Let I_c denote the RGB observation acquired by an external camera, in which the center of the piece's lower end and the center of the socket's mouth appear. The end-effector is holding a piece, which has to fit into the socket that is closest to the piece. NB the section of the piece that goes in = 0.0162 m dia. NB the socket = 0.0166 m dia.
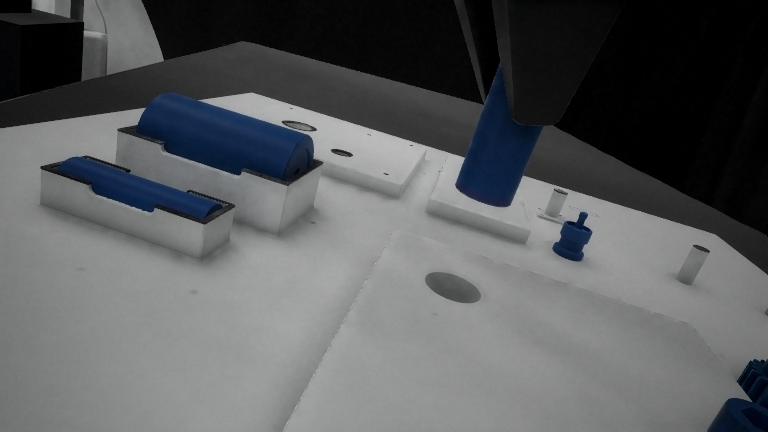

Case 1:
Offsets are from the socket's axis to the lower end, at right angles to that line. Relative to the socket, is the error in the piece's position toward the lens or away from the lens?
Away from the lens
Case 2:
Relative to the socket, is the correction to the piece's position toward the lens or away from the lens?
Toward the lens
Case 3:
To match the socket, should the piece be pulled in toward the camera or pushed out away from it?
Pulled in
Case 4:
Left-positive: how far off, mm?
0.9 mm
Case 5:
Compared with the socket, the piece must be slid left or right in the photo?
Right
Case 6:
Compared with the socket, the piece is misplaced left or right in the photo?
Left
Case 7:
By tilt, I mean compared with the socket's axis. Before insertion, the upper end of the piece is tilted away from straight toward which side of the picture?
Right
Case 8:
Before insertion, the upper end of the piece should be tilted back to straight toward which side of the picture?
Left
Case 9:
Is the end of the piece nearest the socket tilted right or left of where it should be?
left
